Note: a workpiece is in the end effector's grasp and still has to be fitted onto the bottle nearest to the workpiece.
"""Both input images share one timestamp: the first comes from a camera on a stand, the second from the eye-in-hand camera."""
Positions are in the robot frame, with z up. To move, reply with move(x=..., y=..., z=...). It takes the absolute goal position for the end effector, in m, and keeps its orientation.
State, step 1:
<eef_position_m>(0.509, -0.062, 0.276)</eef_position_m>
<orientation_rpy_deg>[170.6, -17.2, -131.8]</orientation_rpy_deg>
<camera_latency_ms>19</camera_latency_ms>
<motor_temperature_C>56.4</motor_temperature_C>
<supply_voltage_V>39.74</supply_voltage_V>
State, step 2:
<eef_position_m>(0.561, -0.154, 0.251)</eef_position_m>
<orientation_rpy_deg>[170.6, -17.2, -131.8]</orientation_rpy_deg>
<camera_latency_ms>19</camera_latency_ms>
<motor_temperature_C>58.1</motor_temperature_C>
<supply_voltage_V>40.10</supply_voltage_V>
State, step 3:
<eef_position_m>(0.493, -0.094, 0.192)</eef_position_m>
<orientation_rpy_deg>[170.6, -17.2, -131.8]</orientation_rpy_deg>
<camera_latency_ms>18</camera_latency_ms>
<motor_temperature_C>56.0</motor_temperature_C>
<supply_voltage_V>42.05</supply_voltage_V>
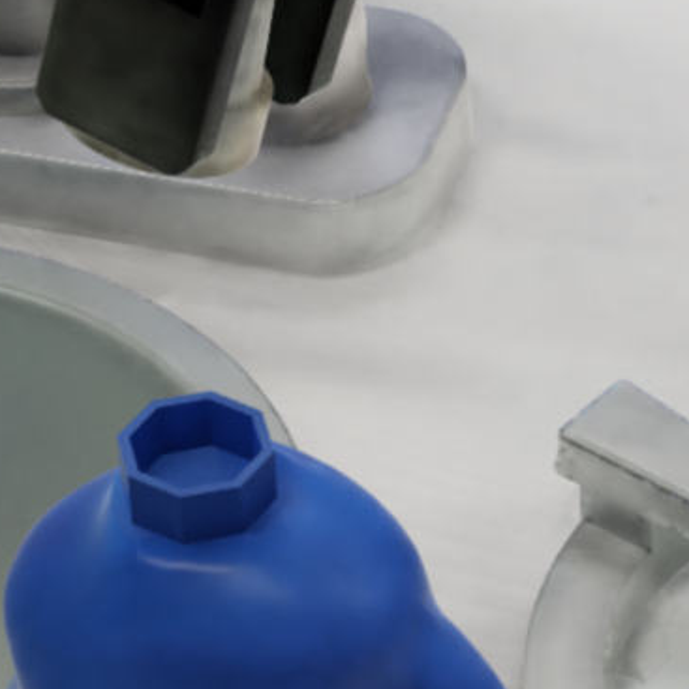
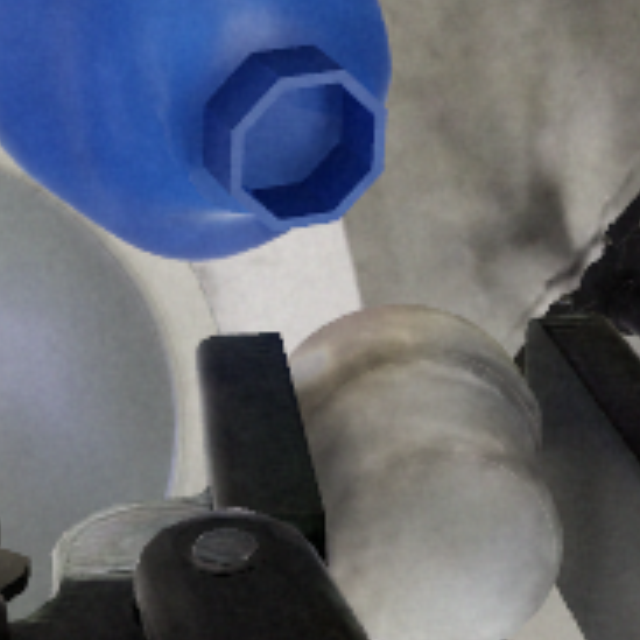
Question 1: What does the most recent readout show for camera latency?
18 ms
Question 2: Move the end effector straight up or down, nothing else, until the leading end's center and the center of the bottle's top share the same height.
move(x=0.493, y=-0.094, z=0.152)
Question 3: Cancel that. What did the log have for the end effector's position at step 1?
(0.509, -0.062, 0.276)
